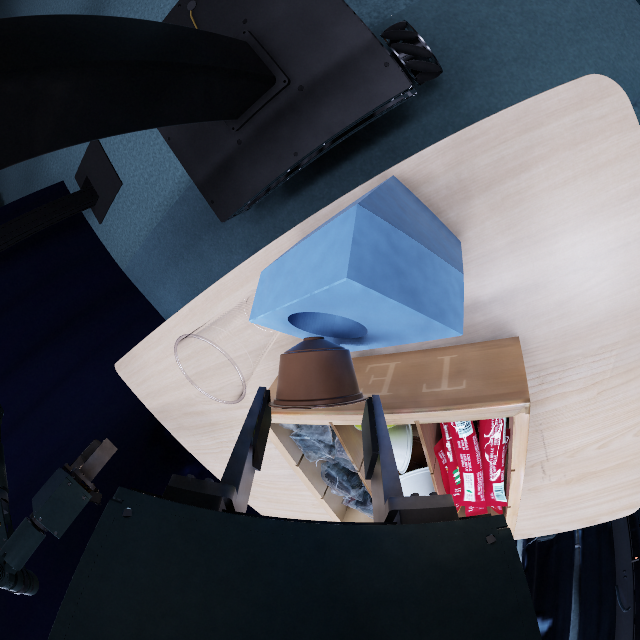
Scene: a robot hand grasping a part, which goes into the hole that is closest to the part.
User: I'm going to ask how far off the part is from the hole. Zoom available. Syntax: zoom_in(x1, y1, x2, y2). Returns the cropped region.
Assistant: zoom_in(210, 230, 410, 430)
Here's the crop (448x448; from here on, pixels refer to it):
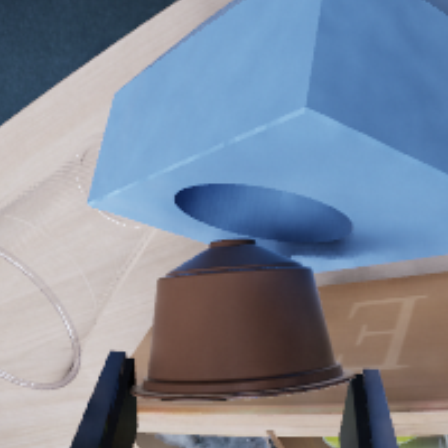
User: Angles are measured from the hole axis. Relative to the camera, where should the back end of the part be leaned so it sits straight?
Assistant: Toward the camera
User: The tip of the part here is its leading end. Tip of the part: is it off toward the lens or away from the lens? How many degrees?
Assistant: Toward the lens, 9°
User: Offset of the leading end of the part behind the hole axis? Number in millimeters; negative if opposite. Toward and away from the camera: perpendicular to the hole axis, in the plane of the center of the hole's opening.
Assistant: 0.9
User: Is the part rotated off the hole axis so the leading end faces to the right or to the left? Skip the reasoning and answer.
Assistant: Left
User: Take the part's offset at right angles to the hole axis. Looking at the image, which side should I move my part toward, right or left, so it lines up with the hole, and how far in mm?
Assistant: Right, 6.4 mm
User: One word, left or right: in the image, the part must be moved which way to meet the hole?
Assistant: right
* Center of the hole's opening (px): (263, 216)
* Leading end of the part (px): (232, 240)
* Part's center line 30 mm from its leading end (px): (241, 363)
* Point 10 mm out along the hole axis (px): (256, 255)
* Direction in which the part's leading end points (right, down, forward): [-0.08, -0.99, 0.14]
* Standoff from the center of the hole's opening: 7.2 mm
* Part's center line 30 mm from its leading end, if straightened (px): (210, 361)
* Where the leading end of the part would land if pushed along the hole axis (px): (237, 212)
